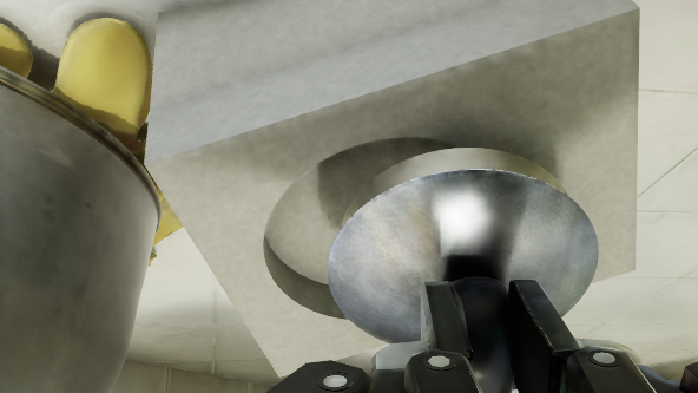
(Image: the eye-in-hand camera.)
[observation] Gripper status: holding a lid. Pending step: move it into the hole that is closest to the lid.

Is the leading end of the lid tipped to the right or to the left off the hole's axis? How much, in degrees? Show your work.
Leading end at (456, 239)
30 mm back along its center line: (469, 323)
If it were straight, that would be at (487, 321)
The difference has a component of 17.6 px to the left
At about 3.9 px/mm, that's 17.6 / 3.9 = 4.5 mm
Its back end leans asin(4.5 / 30) = 9° that way, so its leading end points to the right
Answer: 9° right
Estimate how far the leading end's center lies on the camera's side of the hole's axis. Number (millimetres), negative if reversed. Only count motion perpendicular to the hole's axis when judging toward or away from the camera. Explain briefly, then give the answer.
Leading end at (456, 239), hole at (390, 239)
Gap along the axis ≈ 16.4 mm
Pushed straight in, it lands at (442, 202)
Its miss has a component of 19.1 px nearer to the camera
Scale that way ≈ 2.27 px/mm
Offset = 19.1 / 2.27 = 8.4 mm
Answer: 8.4
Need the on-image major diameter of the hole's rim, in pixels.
252
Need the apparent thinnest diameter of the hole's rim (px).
176
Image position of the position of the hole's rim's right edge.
(510, 201)
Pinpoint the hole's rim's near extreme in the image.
(355, 145)
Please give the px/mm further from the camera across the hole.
2.2
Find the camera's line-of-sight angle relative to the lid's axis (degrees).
46
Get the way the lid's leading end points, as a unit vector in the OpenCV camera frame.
[-0.02, -0.67, 0.74]
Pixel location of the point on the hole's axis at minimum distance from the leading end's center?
(400, 277)
